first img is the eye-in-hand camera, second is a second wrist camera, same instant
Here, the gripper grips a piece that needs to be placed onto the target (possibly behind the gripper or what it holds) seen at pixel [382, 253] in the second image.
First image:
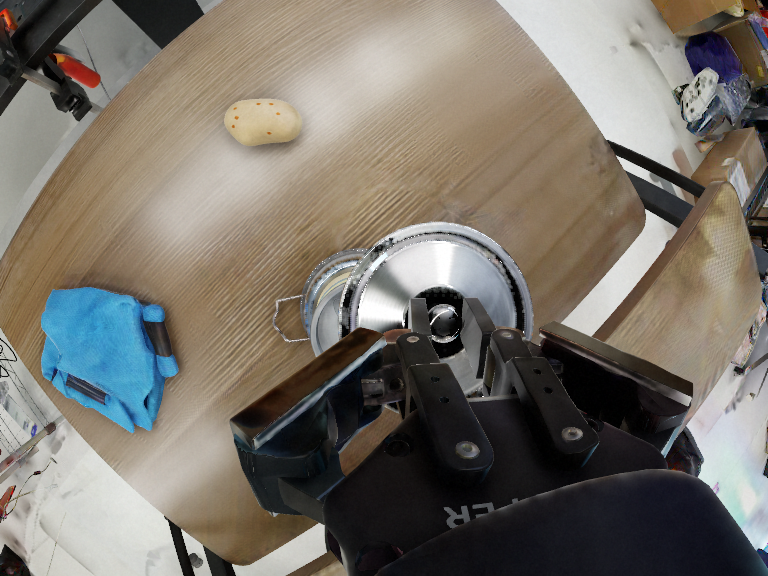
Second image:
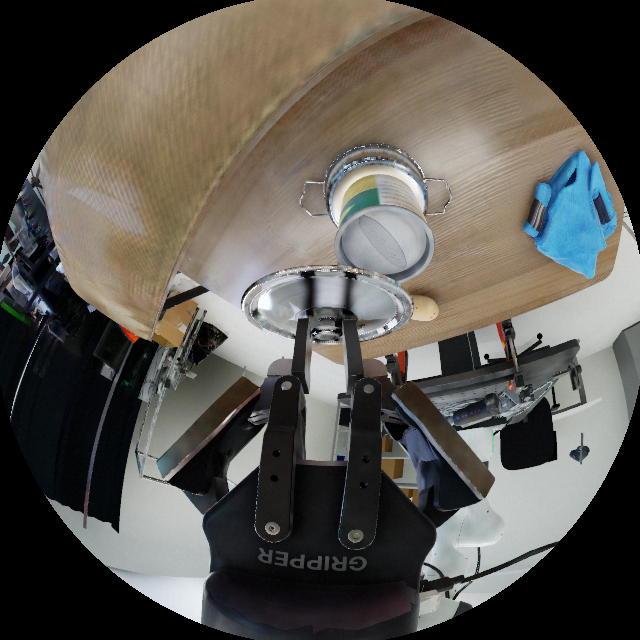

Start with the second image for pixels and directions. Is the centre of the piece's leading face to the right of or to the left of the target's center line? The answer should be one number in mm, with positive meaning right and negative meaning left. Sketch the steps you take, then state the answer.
Leading end at [327, 313], target at [382, 253]
Gap along the axis ≈ 40.9 mm
Pushed straight on, it lands at [334, 265]
Its miss has a component of 47.4 px left
Scale that way ≈ 1.5 px/mm
Offset = 47.4 / 1.5 = 31.6 mm
Answer: -31.6
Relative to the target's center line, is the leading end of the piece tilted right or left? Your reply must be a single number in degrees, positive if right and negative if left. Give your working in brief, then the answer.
Leading end at [327, 313]
10 mm back along its center line: [327, 329]
If it were straight, that would be at [325, 328]
The difference has a component of 1.6 px right
At about 1.77 px/mm, that's 1.6 / 1.77 = 0.9 mm
Its back end leans asin(0.9 / 10) = 5° that way, so its leading end points left
Answer: -5
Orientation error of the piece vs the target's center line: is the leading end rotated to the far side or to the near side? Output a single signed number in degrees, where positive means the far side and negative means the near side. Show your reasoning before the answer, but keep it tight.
If it were straight, the piece would be seen about 55° from end-on
It's seen about 65° from end-on
Its back end leans 65 - 55 = 10° to the far side, so its leading end points to the near side
Answer: -10
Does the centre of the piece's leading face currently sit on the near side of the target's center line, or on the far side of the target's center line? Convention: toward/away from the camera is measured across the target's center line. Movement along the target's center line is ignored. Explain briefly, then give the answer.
The second image: leading end at [327, 313], target at [382, 253]
The first image: leading end at [438, 321], target at [368, 331]
Let g be the gap along the axis, d the offset away from the second image's camera, and s the offset to the right in the second image
s ≈ -31.7 mm
In the second image it looks 32.0 mm out along the axis: 0.64 g + 0.76 d + 0.13 s = 32.0
In the first image it looks 7.1 mm out along the axis: 0.27 g - 0.93 d - 0.27 s = 7.1
Solving: g = 40.6 mm, d = 13.4 mm
Answer: Far side
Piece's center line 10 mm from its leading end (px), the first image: [442, 323]
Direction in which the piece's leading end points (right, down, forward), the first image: [-0.03, 0.03, 1.00]
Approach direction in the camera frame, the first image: [-0.13, -0.14, 0.98]
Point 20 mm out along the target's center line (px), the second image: [384, 274]
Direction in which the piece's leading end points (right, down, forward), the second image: [0.03, -0.92, 0.39]
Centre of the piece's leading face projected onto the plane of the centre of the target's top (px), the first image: [420, 306]
